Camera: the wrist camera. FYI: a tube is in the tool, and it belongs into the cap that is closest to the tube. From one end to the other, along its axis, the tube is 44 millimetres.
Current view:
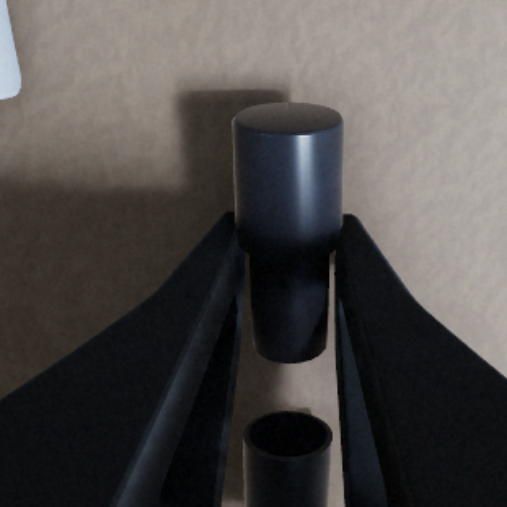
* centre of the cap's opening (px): (288, 433)
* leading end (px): (290, 341)
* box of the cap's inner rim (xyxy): [248, 412, 327, 457]
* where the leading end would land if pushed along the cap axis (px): (287, 439)
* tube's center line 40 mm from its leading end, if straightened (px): (294, 129)
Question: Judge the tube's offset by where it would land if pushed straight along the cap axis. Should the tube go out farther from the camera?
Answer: Yes
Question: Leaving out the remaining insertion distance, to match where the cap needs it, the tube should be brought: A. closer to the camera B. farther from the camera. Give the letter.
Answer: B
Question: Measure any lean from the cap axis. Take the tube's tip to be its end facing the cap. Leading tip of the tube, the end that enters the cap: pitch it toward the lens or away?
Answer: Toward the lens
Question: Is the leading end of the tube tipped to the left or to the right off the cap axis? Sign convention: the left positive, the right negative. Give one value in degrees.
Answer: -1
